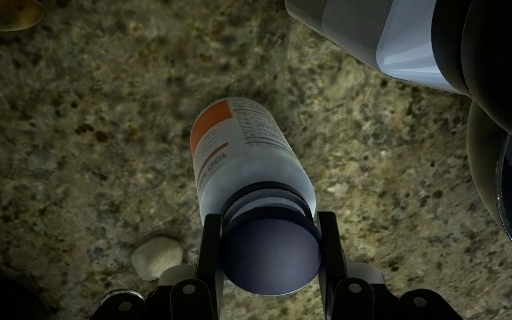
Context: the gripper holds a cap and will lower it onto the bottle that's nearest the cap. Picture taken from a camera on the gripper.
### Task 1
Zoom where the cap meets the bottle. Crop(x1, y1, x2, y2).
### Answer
crop(200, 150, 350, 300)
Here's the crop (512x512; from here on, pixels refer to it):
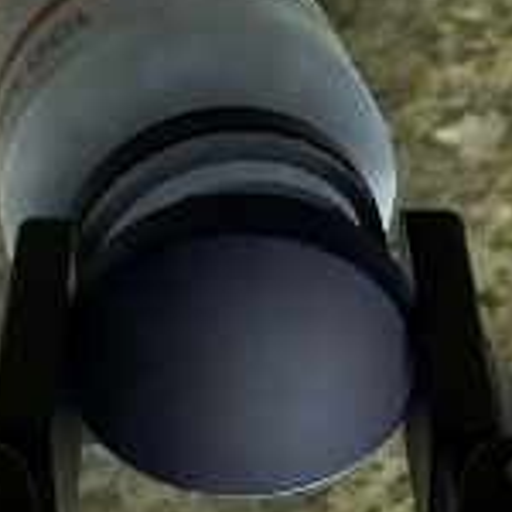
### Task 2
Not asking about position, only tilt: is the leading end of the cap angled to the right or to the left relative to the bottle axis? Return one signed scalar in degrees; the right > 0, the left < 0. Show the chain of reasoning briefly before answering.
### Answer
Leading end at [241, 332]
10 mm back along its center line: [243, 395]
If it were straight, that would be at [261, 389]
The difference has a component of 19.2 px to the left
At about 9.52 px/mm, that's 19.2 / 9.52 = 2.0 mm
Its rear end leans asin(2.0 / 10) = 12° that way, so its leading end points to the right
=> +12
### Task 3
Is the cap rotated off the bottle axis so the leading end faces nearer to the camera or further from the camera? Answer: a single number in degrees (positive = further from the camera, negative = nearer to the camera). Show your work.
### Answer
Leading end at [241, 332]
10 mm back along its center line: [243, 395]
If it were straight, that would be at [261, 389]
The difference has a component of 0.9 px further from the camera
At about 7.43 px/mm, that's 0.9 / 7.43 = 0.1 mm
Its rear end leans asin(0.1 / 10) = 1° that way, so its leading end points nearer to the camera
=> -1
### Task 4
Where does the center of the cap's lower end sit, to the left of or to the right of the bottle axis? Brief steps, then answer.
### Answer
Leading end at [241, 332], bottle at [238, 306]
Gap along the axis ≈ 4.5 mm
Pushed straight on, it lands at [233, 308]
Its miss has a component of 5.5 px to the left
Scale that way ≈ 8.86 px/mm
Offset = 5.5 / 8.86 = 0.6 mm
=> Left
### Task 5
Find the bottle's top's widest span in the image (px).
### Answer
294
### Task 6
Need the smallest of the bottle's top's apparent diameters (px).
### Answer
235
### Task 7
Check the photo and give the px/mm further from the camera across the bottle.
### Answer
7.1
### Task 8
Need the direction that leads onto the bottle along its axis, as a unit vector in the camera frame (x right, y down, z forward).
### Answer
[-0.18, -0.43, 0.88]
